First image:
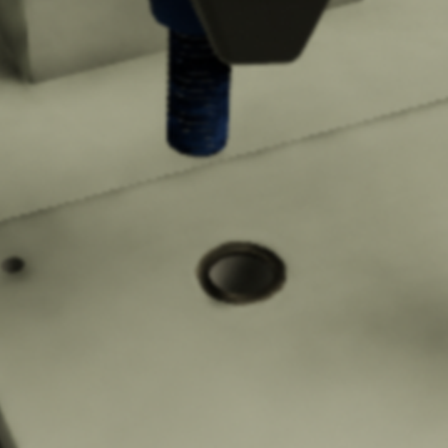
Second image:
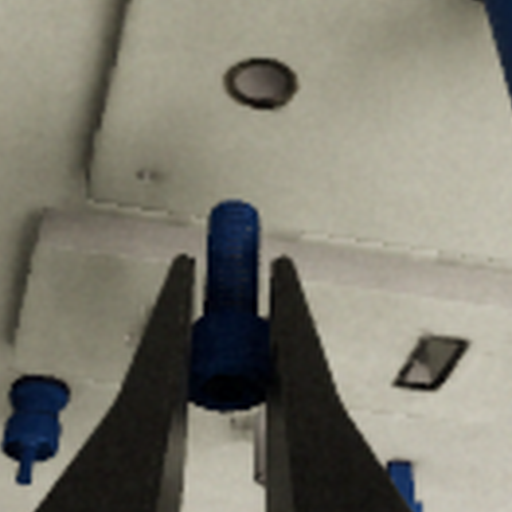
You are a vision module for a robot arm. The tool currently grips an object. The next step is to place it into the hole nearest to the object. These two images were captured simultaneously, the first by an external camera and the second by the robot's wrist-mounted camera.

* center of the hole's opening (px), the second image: (261, 84)
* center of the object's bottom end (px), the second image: (234, 216)
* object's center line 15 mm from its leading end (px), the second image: (231, 302)
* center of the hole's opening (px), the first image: (241, 272)
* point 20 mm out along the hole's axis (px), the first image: (243, 160)
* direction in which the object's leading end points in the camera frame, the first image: [0.03, 0.79, 0.61]
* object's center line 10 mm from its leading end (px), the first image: (199, 77)
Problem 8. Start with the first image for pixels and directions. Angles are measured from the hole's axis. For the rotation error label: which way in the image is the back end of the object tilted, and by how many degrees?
Right, 1.8°
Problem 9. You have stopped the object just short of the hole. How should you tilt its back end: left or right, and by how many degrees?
Left, 1.8°
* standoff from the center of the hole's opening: 23.2 mm
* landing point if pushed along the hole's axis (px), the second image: (239, 102)
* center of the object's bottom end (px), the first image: (197, 141)
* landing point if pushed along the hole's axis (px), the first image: (198, 271)
